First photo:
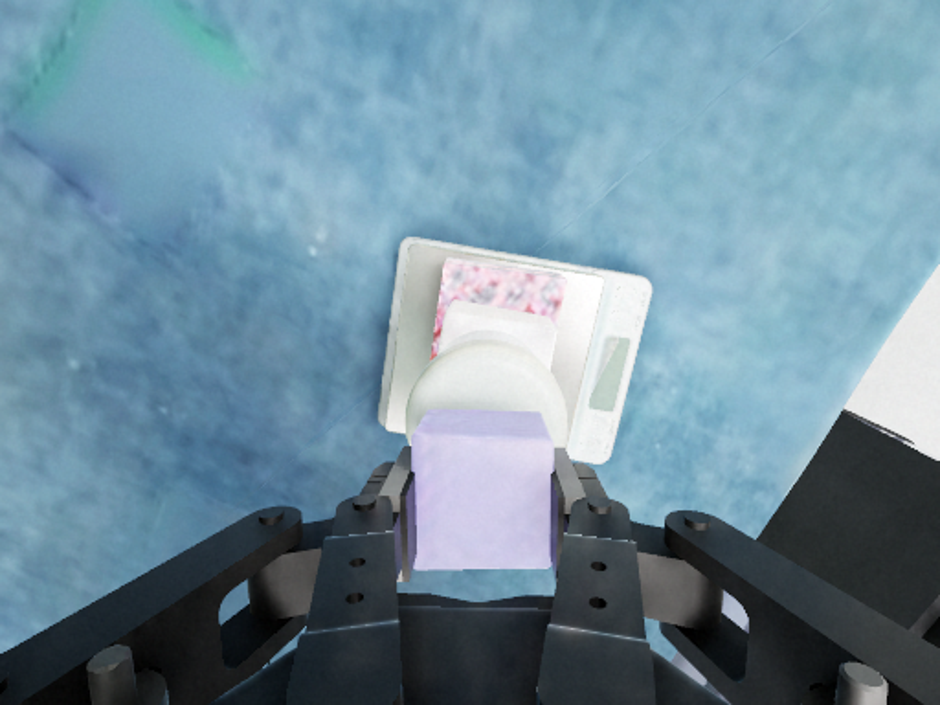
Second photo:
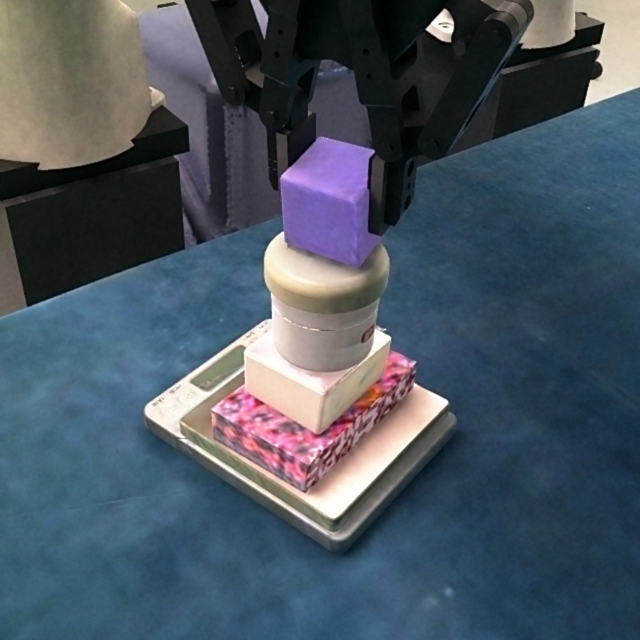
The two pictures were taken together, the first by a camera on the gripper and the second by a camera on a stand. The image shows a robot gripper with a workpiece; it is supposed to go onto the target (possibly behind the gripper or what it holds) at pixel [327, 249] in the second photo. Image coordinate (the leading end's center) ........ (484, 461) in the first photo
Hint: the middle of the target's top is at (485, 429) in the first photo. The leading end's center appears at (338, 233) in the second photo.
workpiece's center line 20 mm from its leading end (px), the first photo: (483, 483)
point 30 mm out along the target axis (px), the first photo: (484, 471)
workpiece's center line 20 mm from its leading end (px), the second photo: (338, 196)
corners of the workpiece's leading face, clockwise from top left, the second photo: (319, 200), (394, 221), (360, 269), (281, 244)
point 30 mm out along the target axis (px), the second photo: (330, 189)
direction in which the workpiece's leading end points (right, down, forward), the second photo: [0.02, 0.71, 0.70]
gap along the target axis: 3.1 mm
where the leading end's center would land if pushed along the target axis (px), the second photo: (338, 239)
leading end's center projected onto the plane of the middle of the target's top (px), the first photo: (484, 457)
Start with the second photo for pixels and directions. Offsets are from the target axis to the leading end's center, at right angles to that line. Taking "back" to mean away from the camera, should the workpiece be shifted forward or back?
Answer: forward
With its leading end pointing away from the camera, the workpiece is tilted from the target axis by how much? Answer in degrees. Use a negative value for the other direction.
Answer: 7
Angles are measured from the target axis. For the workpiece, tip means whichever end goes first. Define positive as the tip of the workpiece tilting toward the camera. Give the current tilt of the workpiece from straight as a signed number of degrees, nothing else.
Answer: -7
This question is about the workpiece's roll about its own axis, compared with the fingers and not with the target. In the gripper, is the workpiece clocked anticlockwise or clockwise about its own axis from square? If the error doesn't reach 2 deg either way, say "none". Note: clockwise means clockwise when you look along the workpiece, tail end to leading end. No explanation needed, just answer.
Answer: none
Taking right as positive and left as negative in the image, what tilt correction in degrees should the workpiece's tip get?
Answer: -3°
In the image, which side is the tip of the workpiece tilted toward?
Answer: Right
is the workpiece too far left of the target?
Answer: no
